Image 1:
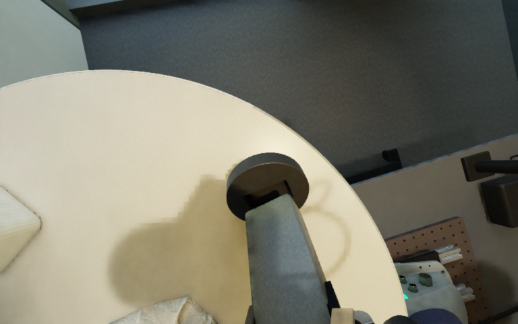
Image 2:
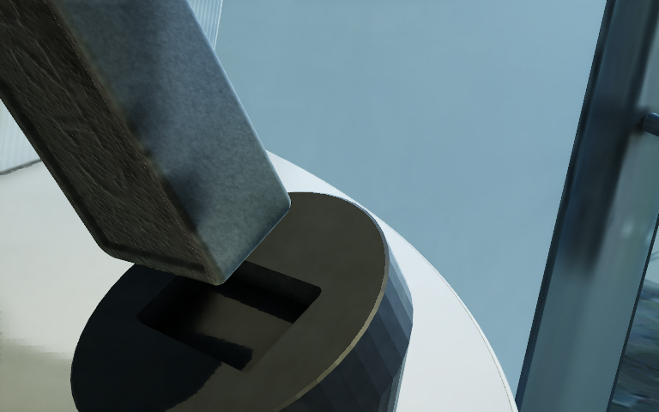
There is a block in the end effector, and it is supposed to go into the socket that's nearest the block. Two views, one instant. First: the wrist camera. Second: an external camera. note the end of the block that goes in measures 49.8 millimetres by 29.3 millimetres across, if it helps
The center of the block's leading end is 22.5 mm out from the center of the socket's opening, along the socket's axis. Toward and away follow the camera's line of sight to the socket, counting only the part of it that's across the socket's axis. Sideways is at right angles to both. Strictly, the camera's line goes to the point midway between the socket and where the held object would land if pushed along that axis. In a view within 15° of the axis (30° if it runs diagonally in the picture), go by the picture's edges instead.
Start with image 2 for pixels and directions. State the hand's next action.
Twist the block 5° clockwise, as seen from its tail end. Move the block 3.7 mm left. Then push it straight in.

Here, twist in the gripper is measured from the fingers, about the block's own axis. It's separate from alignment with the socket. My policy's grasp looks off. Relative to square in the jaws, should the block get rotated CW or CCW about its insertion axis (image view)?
CW

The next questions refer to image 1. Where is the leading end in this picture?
(272, 210)

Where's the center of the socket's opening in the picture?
(268, 197)

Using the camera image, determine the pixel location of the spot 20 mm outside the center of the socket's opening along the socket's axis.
(271, 210)

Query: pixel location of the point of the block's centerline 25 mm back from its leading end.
(277, 230)

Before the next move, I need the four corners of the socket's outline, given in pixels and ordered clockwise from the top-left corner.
(242, 196), (285, 179), (294, 197), (253, 213)

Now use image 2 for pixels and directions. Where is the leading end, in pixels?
(199, 236)

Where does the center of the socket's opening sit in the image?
(224, 304)

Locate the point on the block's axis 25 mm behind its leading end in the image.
(155, 160)

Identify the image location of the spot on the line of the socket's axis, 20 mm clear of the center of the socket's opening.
(191, 251)

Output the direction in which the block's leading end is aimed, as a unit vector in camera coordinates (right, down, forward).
[0.37, 0.75, 0.54]

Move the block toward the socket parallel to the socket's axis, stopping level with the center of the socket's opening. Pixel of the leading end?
(236, 296)

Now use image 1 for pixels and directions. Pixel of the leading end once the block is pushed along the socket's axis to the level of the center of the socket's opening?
(268, 194)
